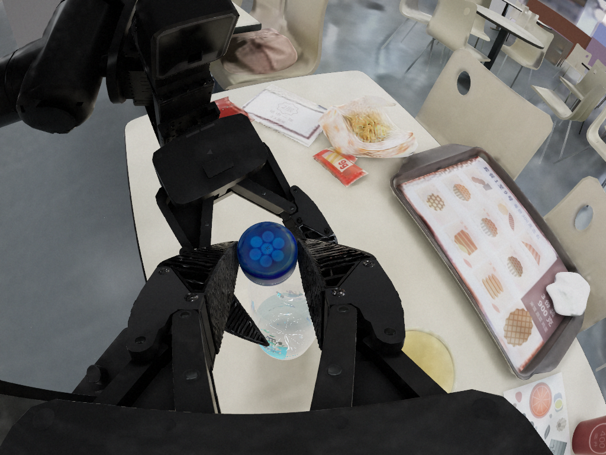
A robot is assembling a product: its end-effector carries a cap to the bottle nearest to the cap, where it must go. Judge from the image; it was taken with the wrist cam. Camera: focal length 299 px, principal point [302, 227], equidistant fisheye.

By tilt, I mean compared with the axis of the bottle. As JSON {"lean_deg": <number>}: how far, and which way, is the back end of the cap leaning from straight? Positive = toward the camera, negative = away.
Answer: {"lean_deg": 9}
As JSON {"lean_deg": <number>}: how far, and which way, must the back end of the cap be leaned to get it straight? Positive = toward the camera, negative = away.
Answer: {"lean_deg": -9}
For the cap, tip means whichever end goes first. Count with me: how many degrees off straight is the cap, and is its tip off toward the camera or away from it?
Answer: 9 degrees, away from the camera.
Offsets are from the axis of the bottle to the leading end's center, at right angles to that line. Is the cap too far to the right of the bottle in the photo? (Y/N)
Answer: N
